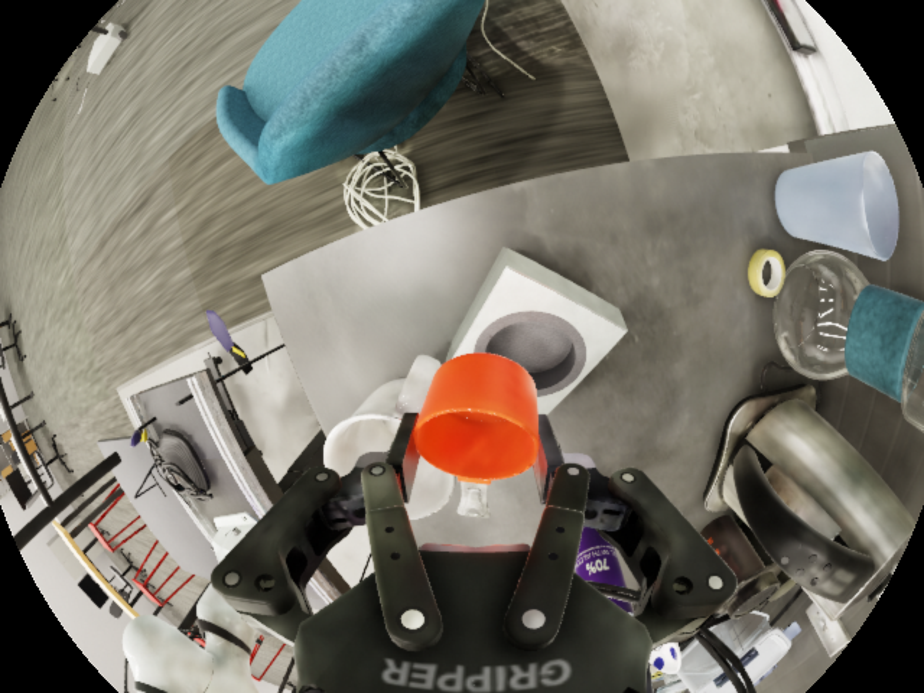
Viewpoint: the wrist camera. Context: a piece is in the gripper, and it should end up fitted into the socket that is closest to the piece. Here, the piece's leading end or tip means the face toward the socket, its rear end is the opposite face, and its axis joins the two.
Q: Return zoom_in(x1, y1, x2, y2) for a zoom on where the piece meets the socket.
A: zoom_in(340, 200, 690, 550)
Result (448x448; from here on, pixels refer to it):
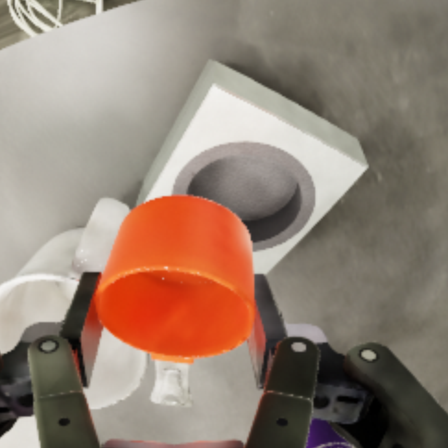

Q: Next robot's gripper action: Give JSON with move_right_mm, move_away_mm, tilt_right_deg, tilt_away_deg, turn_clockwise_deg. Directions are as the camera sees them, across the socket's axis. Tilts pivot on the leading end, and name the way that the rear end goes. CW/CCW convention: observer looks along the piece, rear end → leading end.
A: {"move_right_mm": 24.0, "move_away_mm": 16.8, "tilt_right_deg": 0, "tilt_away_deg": 0, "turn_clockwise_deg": 0}

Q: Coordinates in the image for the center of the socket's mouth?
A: (243, 202)

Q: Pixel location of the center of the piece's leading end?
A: (184, 242)

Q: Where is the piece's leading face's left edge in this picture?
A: (121, 237)

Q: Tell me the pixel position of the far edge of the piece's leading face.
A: (185, 283)

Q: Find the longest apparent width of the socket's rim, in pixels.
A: 116 px

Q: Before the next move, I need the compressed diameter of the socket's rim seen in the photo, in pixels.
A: 88 px

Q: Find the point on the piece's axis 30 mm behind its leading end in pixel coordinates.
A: (175, 307)

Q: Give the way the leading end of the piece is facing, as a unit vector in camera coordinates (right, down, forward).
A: [0.15, -0.63, 0.76]

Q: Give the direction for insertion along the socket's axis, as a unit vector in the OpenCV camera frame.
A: [0.15, -0.63, 0.76]

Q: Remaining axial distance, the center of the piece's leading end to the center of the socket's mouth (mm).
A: 43.9 mm

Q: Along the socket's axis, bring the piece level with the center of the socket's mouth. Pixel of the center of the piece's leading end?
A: (194, 172)

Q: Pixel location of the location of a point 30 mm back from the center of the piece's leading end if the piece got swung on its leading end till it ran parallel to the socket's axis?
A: (175, 307)
